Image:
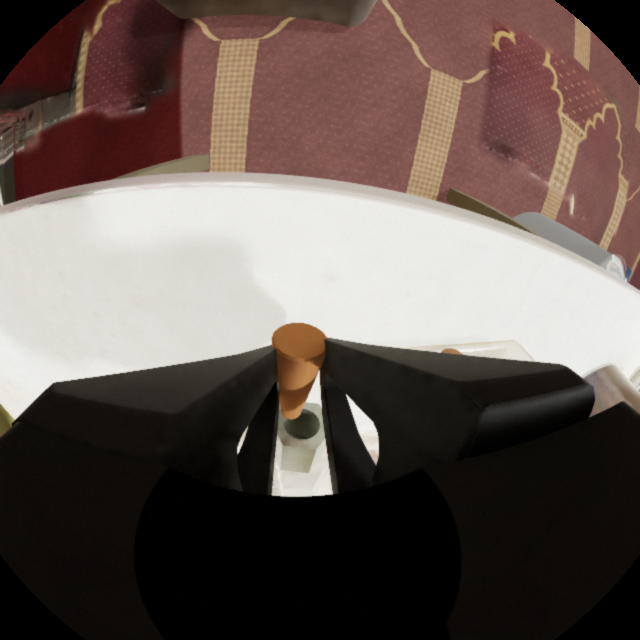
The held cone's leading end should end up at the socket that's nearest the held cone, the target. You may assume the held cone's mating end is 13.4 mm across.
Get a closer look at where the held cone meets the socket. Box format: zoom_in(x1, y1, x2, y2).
zoom_in(210, 290, 370, 450)
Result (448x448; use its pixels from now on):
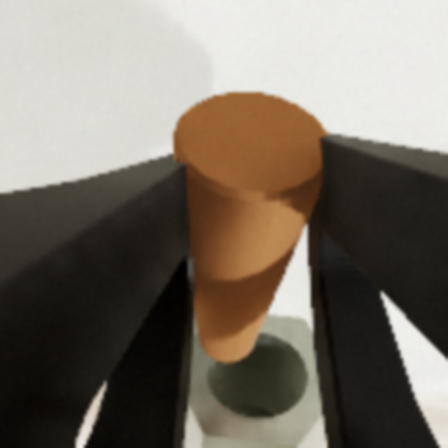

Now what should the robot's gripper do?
Move the held cone 5.2 mm right. Then push it straight in.
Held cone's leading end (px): (225, 344)
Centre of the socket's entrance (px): (257, 373)
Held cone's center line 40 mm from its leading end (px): (254, 137)
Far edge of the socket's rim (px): (262, 332)
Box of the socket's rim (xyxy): [206, 332, 307, 418]
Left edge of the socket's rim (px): (206, 365)

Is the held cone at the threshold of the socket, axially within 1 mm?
No
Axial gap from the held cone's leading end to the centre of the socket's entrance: 6.3 mm
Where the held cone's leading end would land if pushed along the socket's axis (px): (223, 366)
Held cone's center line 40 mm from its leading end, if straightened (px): (252, 138)
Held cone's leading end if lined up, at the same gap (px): (261, 351)
